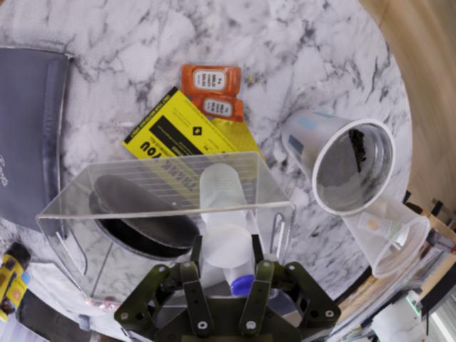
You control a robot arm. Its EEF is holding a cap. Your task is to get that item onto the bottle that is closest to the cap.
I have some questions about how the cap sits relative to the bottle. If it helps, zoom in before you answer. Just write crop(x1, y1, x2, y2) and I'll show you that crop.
crop(170, 180, 270, 280)
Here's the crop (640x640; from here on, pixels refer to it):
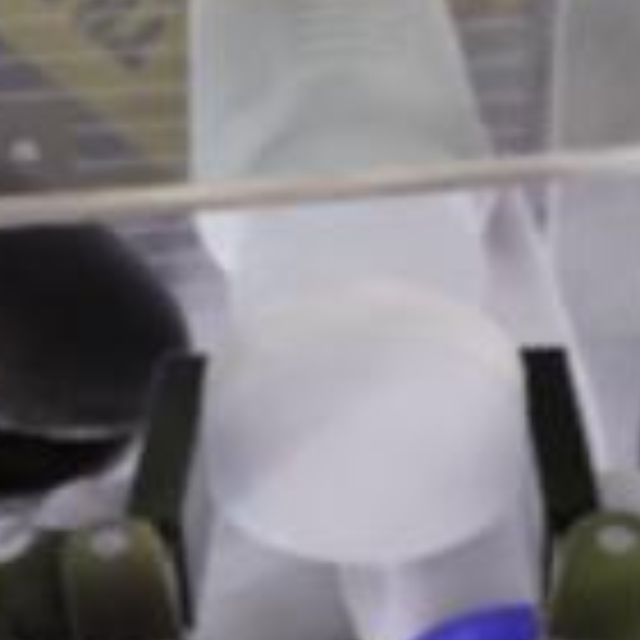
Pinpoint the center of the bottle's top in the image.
[359, 290]
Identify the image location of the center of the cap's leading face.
[364, 404]
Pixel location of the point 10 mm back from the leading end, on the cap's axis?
[365, 454]
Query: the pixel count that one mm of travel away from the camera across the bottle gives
4.9
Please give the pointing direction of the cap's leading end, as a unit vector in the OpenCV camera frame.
[-0.02, -0.42, 0.91]
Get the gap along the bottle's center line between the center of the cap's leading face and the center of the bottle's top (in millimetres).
25.2
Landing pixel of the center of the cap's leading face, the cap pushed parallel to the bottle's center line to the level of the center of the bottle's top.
[347, 292]
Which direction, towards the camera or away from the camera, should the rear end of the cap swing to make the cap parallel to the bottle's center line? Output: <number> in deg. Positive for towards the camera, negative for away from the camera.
-1
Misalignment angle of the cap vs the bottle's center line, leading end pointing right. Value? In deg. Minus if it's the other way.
+5
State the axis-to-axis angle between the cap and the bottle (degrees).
5
